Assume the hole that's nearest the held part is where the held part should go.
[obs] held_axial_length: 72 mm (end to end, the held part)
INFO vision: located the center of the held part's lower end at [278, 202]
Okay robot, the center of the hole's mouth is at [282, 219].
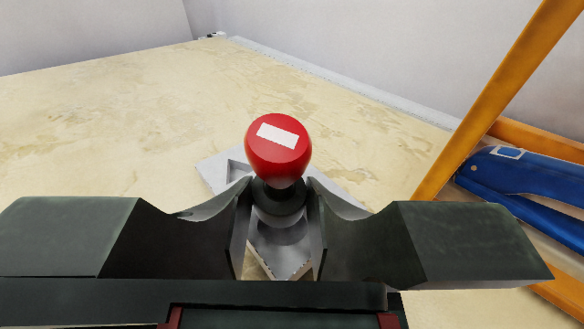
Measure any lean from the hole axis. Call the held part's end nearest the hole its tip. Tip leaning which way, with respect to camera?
Away from the camera.
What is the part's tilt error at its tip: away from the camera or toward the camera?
The tip is off by 11° away from the camera.
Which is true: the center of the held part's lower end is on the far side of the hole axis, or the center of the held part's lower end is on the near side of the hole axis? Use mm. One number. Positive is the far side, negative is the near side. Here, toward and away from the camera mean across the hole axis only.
+9.8
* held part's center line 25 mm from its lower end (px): [277, 186]
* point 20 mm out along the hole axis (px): [281, 202]
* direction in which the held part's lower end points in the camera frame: [-0.02, 0.57, 0.82]
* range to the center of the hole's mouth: 15.9 cm
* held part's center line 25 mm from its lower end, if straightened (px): [277, 179]
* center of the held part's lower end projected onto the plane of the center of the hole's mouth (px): [279, 207]
